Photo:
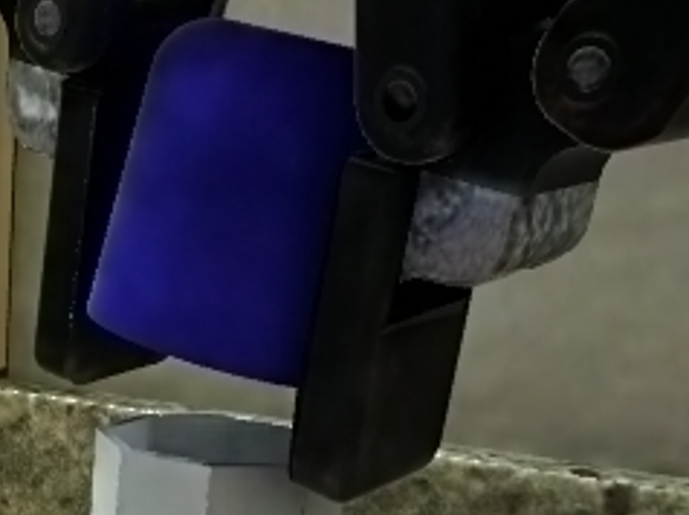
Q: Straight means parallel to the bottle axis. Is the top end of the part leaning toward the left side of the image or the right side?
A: Right side
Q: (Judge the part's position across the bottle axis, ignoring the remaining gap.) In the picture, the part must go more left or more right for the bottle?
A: More left
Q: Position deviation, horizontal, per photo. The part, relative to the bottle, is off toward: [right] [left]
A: Right
